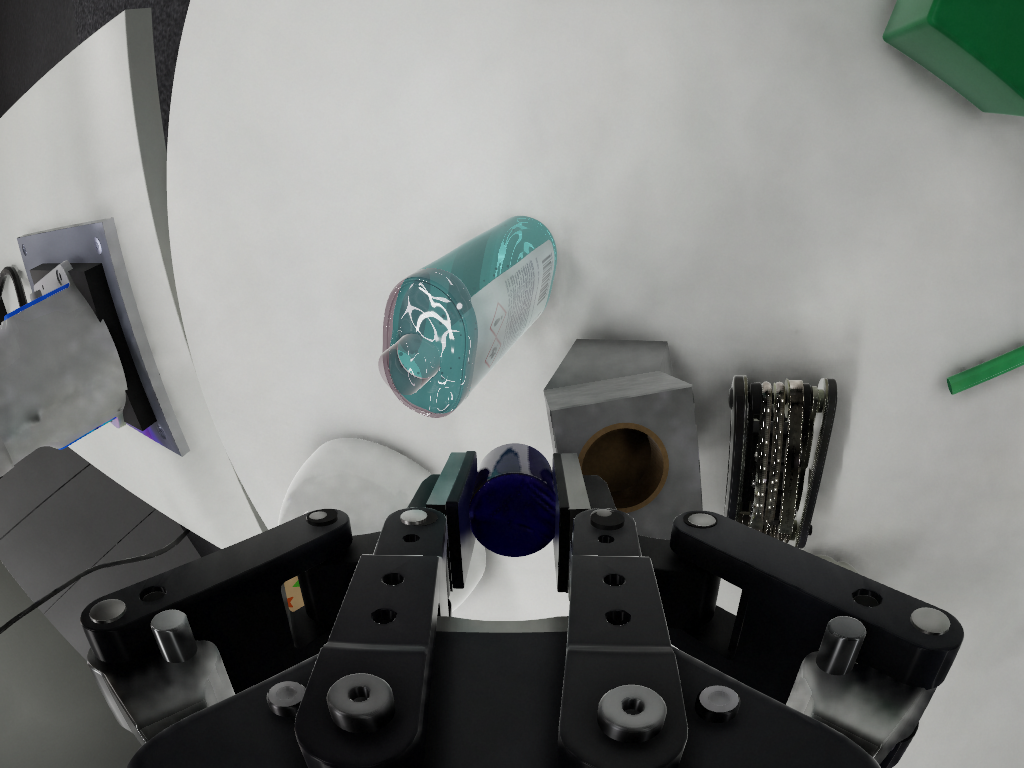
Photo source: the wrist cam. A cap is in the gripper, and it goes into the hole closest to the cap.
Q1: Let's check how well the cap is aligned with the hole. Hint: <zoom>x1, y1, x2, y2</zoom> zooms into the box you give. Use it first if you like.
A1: <zoom>280, 230, 710, 660</zoom>
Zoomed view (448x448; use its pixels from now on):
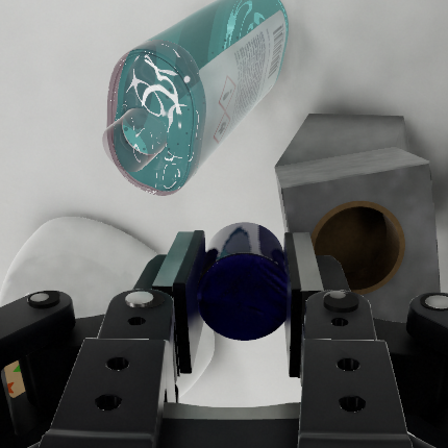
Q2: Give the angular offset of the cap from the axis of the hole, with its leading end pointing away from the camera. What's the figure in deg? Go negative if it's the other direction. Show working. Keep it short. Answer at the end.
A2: If it were straight, the cap would be seen about 18° from end-on
It's seen about 21° from end-on
Its rear end leans 21 - 18 = 3° away from the camera, so its leading end points toward the camera
Final answer: -3
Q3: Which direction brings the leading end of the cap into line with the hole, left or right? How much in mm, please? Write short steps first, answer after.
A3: Leading end at (244, 259), hole at (357, 249)
Gap along the axis ≈ 8.1 mm
Pushed straight in, it lands at (244, 250)
Its miss has a component of 108.2 px left
Scale that way ≈ 3.38 px/mm
Offset = 108.2 / 3.38 = 32.0 mm
Final answer: right, 32.0 mm
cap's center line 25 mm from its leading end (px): (244, 296)
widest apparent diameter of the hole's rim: 88 px
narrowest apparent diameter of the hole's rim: 81 px
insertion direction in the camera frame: [0.01, -0.13, 0.99]
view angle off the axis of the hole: 21°
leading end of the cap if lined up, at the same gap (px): (363, 257)
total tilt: 3°
